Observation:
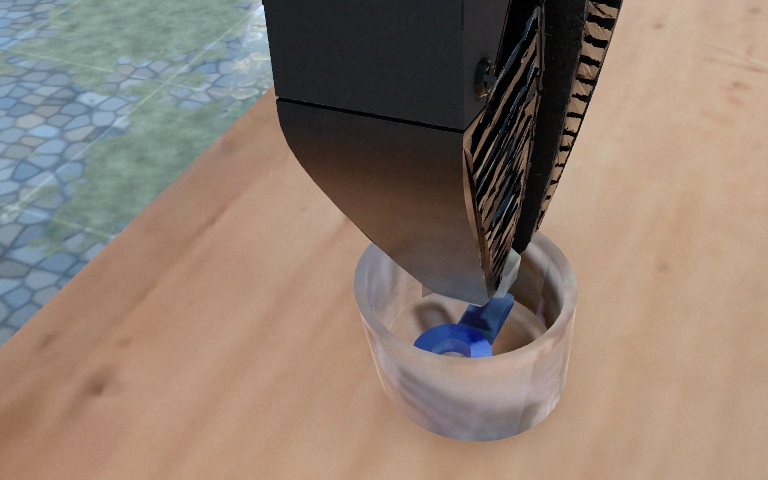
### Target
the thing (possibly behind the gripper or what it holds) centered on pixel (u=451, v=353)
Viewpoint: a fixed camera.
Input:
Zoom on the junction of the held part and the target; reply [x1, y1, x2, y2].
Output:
[390, 210, 600, 420]
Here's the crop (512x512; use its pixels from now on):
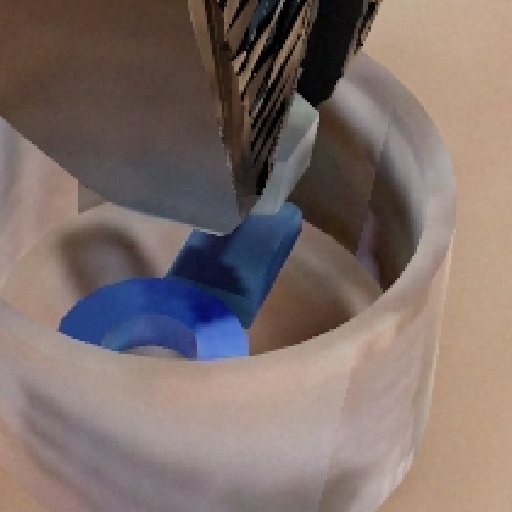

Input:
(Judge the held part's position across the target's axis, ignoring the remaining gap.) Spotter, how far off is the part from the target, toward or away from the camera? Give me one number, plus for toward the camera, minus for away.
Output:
-1 mm

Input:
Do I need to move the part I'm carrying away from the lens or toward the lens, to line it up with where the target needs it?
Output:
I need to move it toward the lens.

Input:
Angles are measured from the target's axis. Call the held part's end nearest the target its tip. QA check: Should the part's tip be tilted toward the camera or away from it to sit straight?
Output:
The tip should be tilted 3° away from the camera.

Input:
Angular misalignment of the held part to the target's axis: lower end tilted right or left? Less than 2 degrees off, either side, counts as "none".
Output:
left

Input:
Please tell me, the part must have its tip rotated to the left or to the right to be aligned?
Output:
To the right.

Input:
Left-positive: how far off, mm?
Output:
-5 mm

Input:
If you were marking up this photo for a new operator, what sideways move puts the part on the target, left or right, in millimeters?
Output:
Left, 5 mm

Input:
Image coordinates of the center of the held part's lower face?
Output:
(223, 161)

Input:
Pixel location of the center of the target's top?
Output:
(150, 348)

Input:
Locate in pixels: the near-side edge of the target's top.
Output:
(147, 425)

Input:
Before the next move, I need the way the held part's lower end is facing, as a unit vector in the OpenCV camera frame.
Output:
[-0.06, 0.78, 0.62]

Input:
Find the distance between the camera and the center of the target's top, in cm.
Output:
17.1 cm
